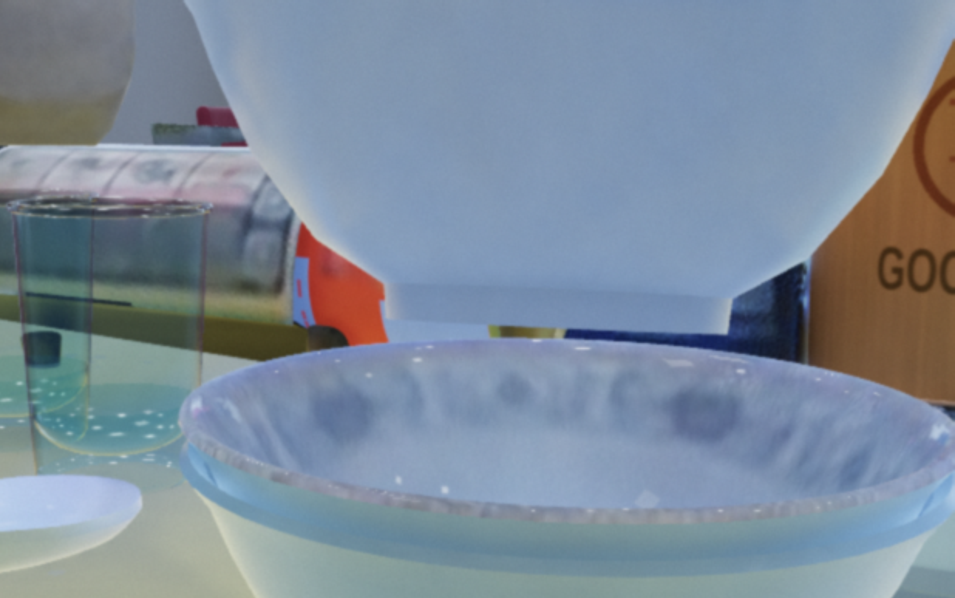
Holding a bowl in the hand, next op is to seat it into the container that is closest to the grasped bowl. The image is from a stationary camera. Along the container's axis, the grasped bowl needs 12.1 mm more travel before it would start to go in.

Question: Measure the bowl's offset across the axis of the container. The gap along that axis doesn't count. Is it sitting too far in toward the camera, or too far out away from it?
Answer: Too far in toward the camera
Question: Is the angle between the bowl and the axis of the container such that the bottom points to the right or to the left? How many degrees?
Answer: 1 degree left
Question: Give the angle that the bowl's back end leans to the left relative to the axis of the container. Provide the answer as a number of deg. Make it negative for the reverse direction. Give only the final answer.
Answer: -1
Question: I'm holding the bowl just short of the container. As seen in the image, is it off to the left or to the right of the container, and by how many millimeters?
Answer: To the left, 1 mm
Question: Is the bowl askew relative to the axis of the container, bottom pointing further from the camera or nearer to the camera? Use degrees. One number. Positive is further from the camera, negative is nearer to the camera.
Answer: -8
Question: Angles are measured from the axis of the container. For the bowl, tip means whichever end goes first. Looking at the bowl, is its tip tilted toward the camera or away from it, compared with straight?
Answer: toward
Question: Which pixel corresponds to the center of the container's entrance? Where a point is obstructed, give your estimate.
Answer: (562, 399)
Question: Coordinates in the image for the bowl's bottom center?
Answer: (555, 326)
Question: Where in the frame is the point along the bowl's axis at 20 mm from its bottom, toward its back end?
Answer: (561, 189)
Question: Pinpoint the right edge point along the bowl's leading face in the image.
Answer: (729, 334)
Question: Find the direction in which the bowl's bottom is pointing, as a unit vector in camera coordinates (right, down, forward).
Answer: [-0.05, 1.00, 0.00]
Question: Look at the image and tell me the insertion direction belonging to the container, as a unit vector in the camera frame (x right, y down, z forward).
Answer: [-0.02, 0.99, 0.14]
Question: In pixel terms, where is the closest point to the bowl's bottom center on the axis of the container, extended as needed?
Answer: (564, 320)
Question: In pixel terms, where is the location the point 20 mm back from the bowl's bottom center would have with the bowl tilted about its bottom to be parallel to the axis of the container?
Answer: (559, 188)
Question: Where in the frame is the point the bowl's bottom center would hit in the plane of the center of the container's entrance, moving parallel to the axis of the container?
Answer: (553, 407)
